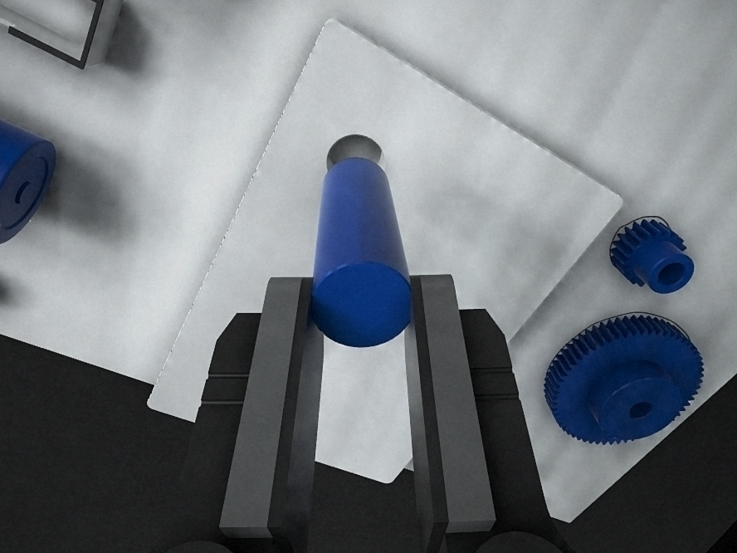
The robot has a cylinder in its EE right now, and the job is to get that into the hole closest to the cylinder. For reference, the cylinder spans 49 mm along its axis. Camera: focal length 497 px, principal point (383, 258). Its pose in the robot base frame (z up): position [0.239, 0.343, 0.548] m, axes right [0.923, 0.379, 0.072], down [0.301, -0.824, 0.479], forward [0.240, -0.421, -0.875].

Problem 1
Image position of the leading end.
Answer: (356, 189)
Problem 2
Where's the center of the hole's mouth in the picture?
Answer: (355, 163)
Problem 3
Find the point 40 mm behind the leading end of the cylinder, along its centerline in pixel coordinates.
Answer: (361, 276)
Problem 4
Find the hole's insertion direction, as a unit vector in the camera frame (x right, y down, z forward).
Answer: [-0.07, -0.48, 0.87]
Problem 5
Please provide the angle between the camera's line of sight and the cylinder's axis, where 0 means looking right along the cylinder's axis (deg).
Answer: 21 degrees
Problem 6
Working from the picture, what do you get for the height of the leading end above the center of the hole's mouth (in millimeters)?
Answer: 29 mm
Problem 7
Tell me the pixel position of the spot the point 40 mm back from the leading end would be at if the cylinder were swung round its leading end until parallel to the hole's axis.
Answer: (361, 274)
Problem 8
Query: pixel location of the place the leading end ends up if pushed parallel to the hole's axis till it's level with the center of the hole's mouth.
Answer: (353, 152)
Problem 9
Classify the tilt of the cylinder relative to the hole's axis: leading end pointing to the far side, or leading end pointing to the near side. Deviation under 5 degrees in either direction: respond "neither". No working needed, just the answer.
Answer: neither
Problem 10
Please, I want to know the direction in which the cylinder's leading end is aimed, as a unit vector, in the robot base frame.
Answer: [0.00, 0.01, -1.00]
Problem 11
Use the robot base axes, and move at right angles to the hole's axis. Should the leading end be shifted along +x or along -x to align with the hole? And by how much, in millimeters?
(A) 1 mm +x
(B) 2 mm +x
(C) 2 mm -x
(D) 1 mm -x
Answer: B
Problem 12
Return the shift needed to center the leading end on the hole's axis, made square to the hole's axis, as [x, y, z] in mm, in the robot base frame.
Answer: [1.8, -2.8, 0.0]
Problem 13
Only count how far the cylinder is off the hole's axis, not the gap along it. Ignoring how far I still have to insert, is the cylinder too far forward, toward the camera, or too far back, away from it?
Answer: It's too far forward.
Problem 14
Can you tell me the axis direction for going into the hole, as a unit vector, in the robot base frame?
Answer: [0.00, 0.00, -1.00]
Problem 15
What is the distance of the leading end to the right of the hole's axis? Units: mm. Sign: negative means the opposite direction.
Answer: 0
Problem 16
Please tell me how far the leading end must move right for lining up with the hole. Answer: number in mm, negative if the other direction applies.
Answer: 0
